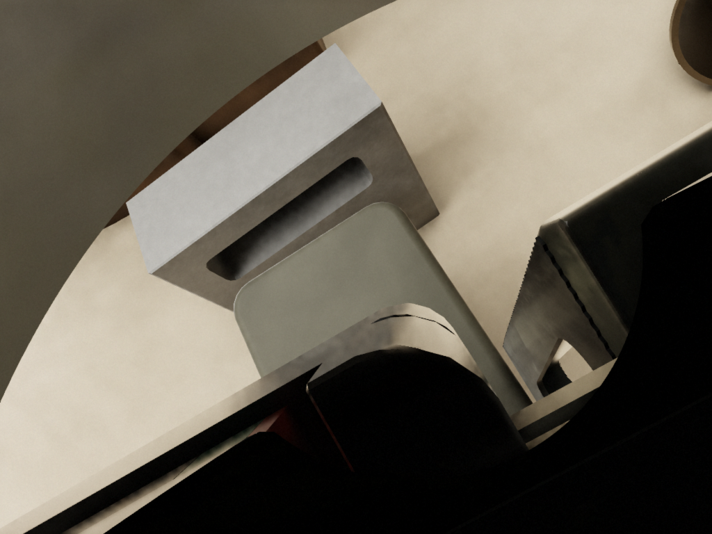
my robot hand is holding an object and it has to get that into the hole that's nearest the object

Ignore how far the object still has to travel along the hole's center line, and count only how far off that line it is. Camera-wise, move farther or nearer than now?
Farther

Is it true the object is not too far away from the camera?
Yes

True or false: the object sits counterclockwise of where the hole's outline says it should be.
False.

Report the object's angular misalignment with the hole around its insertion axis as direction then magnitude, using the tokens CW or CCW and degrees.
CW 4

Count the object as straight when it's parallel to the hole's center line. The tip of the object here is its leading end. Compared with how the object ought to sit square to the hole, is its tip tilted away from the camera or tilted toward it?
Toward it

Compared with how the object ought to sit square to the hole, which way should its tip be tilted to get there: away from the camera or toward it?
Away from the camera

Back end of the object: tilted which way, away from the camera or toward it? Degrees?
Away from the camera, 5°
